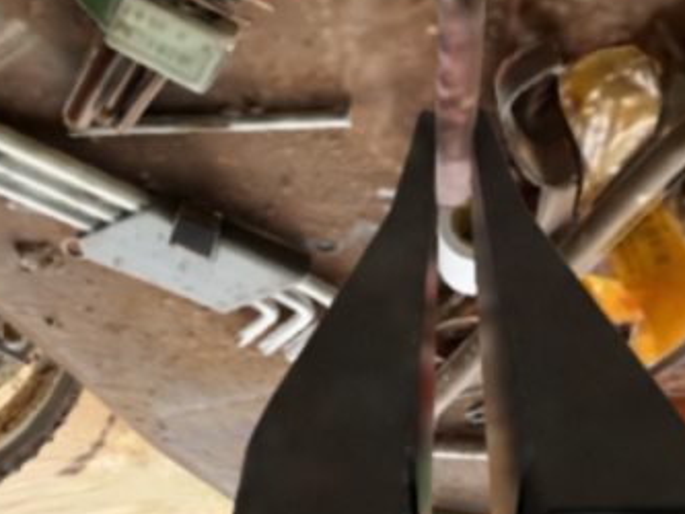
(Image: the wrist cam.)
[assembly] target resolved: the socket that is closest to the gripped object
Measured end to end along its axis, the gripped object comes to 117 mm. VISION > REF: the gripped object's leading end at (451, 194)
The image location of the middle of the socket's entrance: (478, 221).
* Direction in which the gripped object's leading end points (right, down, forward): [0.01, 0.42, 0.91]
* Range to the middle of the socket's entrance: 21.0 cm
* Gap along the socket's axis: 0.037 m
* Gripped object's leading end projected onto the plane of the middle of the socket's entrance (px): (450, 237)

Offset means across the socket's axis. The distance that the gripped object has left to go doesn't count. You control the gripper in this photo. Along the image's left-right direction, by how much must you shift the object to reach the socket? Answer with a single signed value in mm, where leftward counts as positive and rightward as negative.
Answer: -7 mm

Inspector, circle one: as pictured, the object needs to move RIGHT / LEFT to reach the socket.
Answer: Right

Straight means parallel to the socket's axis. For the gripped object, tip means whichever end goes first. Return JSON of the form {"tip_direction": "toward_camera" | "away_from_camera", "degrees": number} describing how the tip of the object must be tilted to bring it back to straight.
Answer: {"tip_direction": "away_from_camera", "degrees": 4}

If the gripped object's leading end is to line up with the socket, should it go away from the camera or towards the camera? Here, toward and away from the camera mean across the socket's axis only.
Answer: Away

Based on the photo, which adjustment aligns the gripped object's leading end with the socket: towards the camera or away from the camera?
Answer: Away
